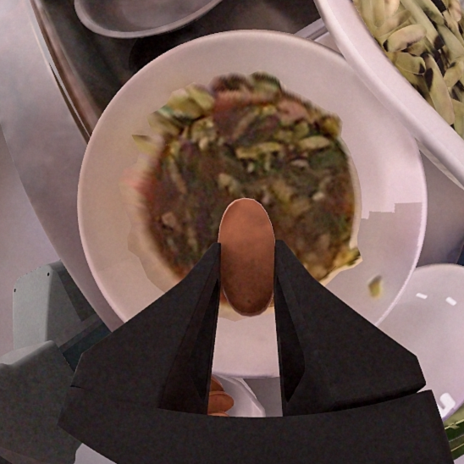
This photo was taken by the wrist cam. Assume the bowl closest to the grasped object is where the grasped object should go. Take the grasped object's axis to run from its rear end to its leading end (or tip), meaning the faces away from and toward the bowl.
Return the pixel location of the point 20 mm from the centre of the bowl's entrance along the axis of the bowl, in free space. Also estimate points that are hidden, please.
(252, 204)
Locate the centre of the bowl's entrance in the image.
(252, 204)
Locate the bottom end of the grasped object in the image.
(247, 261)
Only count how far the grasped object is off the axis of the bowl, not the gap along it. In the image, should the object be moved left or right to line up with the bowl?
Right
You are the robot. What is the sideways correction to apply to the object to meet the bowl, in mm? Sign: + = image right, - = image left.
+2.0 mm
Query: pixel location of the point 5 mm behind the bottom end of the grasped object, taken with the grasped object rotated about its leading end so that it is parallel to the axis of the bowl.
(247, 264)
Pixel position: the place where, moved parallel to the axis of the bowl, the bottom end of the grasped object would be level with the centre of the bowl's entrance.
(247, 260)
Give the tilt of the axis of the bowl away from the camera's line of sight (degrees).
0°
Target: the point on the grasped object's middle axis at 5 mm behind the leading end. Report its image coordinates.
(247, 264)
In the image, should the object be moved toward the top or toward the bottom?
Top
